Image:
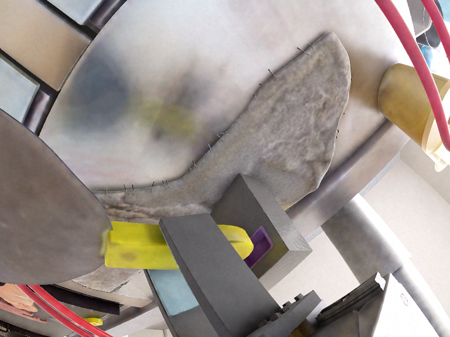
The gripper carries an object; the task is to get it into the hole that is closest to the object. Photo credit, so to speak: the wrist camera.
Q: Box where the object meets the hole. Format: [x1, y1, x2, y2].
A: [130, 67, 400, 337]
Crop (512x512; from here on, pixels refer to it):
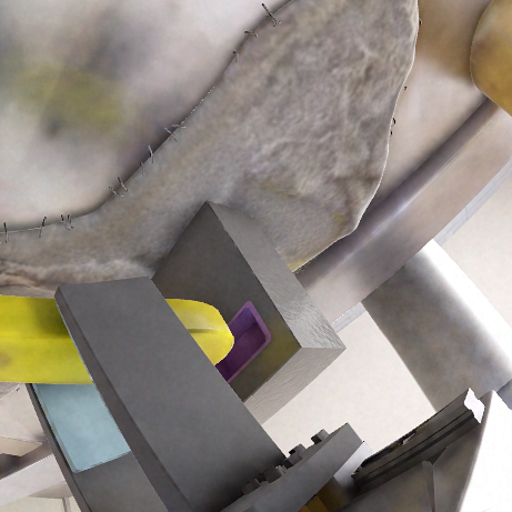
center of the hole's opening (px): (233, 348)
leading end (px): (220, 340)
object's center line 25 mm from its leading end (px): (166, 343)
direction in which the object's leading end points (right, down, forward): [0.80, 0.19, 0.57]
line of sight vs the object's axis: 47.8 degrees
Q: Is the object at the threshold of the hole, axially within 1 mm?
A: no
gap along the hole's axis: 13 mm
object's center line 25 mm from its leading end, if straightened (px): (166, 335)
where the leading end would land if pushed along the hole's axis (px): (245, 342)
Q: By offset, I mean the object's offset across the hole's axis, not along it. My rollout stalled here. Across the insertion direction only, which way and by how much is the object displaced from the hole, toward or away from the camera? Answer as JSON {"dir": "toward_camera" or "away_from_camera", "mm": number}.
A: {"dir": "toward_camera", "mm": 7}
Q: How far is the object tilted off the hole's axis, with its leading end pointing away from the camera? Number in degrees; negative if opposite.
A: 0.8
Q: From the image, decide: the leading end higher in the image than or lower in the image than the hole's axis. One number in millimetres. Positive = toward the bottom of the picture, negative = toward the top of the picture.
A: -3
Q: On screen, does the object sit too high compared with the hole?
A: Yes
